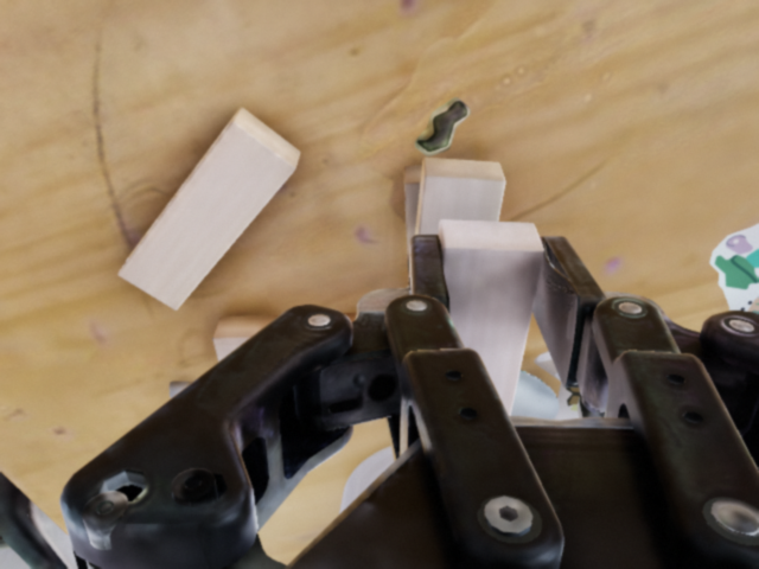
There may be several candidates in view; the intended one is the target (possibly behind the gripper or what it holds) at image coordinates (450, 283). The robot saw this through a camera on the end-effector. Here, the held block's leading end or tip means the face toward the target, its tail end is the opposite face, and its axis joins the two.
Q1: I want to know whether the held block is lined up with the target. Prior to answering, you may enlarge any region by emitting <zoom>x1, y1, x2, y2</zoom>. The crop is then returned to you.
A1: <zoom>280, 40, 670, 430</zoom>
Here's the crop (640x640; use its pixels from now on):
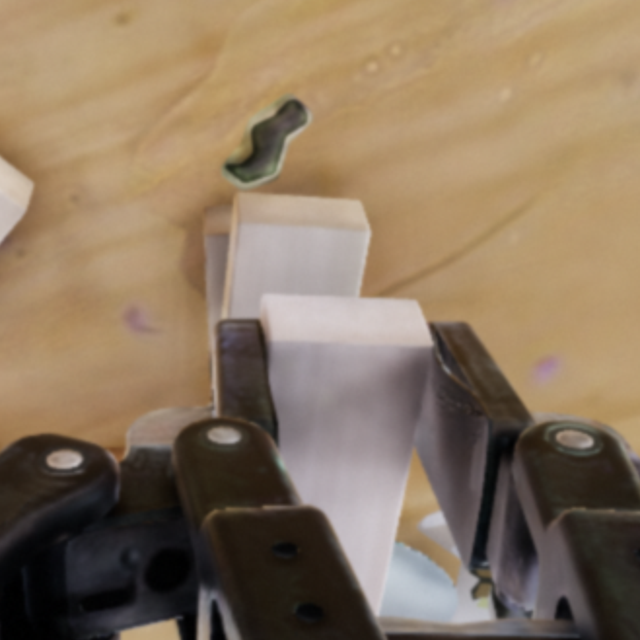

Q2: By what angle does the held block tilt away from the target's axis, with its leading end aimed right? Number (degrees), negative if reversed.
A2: -1

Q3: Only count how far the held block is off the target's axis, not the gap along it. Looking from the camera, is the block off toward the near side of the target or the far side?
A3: Near side

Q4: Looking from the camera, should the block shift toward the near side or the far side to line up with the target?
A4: Far side

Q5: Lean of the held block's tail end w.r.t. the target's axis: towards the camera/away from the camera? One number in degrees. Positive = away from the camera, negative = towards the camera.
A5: 0

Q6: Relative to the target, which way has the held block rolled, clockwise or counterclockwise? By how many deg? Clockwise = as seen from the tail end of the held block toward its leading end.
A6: 1 degree counterclockwise

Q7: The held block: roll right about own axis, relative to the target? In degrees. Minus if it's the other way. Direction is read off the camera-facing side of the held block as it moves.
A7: -1
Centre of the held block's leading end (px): (311, 484)
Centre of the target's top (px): (279, 398)
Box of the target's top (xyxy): [201, 220, 373, 544]
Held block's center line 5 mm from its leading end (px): (315, 502)
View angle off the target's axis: 34 degrees
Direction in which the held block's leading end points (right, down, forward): [0.01, -0.56, 0.83]
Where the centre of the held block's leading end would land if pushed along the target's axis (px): (296, 387)
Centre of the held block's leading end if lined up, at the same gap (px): (291, 496)
